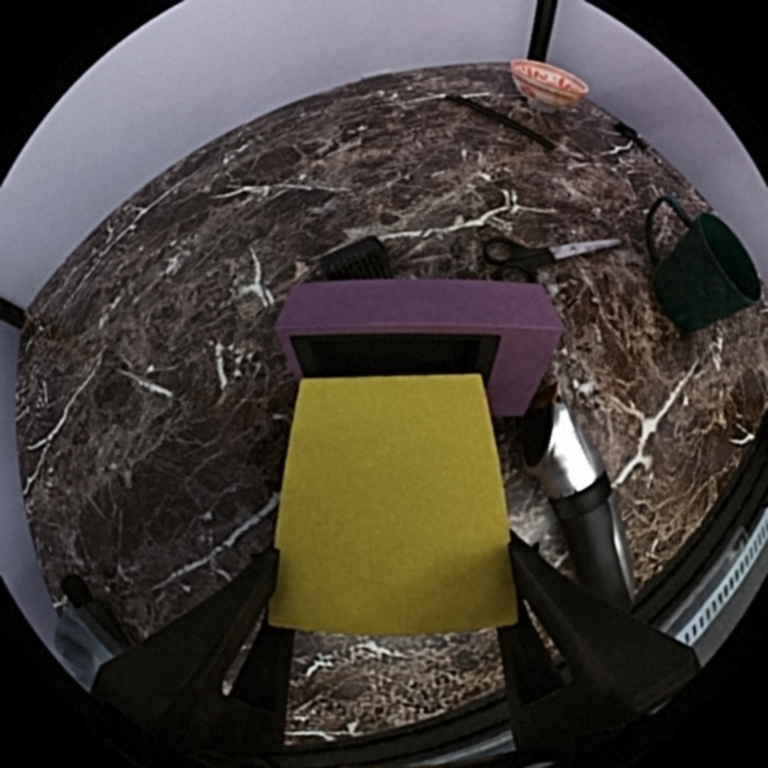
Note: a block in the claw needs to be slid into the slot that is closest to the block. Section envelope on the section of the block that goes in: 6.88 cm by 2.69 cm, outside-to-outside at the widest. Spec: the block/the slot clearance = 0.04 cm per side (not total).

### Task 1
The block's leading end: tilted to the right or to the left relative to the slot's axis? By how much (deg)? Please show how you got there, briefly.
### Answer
Leading end at (391, 395)
50 mm back along its center line: (392, 519)
If it were straight, that would be at (384, 519)
The difference has a component of 8.3 px to the right
At about 3.08 px/mm, that's 8.3 / 3.08 = 2.7 mm
Its rear end leans asin(2.7 / 50) = 3° that way, so its leading end points to the left
Answer: 3 degrees left
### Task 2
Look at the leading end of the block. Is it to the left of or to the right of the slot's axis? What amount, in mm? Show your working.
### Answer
Leading end at (391, 395), slot at (394, 363)
Gap along the axis ≈ 14.5 mm
Pushed straight in, it lands at (392, 368)
Its miss has a component of 1.6 px to the left
Scale that way ≈ 2.34 px/mm
Offset = 1.6 / 2.34 = 0.7 mm
Answer: 0.7 mm left
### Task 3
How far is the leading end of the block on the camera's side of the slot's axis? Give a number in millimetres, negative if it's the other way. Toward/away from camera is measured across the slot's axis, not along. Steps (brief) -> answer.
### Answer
Leading end at (391, 395), slot at (394, 363)
Gap along the axis ≈ 14.5 mm
Pushed straight in, it lands at (392, 368)
Its miss has a component of 5.5 px further from the camera
Scale that way ≈ 1.56 px/mm
Offset = 5.5 / 1.56 = 3.5 mm
Answer: -3.5
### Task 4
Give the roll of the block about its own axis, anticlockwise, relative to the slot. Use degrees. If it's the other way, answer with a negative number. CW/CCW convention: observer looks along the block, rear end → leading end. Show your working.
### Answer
Across its leading end, its midline runs from (308, 397) to (475, 393)
Matched to the slot, that would run from (308, 398) to (475, 392)
So it's rolled about 1° clockwise
Answer: -1
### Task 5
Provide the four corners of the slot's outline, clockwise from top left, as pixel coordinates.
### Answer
(307, 340), (481, 340), (471, 384), (321, 383)
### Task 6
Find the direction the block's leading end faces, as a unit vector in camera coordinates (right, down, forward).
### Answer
[0.00, -0.79, 0.61]
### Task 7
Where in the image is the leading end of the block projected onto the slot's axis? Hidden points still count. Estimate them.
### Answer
(393, 390)
